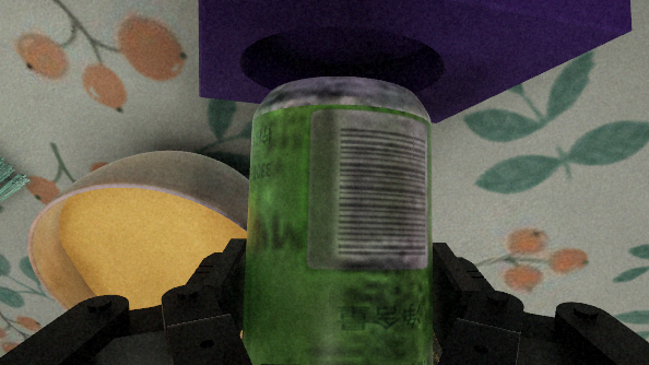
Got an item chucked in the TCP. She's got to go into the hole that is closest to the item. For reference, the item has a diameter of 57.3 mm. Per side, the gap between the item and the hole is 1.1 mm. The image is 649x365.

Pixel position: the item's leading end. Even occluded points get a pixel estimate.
(342, 101)

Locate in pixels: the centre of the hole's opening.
(341, 72)

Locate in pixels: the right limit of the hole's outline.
(442, 75)

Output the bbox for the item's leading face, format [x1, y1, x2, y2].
[265, 74, 420, 121]

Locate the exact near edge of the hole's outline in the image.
(342, 26)

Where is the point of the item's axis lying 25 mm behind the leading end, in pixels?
(340, 177)

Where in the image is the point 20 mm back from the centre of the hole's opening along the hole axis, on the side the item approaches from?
(339, 138)

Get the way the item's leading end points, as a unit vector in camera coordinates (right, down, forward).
[0.02, -0.99, 0.13]

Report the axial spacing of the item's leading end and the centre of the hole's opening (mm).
4.3

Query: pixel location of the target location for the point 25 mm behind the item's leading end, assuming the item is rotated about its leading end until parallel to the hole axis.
(340, 177)

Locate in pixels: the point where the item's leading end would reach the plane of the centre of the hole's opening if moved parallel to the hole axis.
(342, 89)

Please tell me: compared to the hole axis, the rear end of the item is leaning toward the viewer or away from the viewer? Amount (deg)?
0 degrees

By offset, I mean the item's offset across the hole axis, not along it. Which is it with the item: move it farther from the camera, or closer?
Move it closer to the camera, 15.1 mm.

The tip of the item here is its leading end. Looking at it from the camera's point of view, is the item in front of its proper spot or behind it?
behind
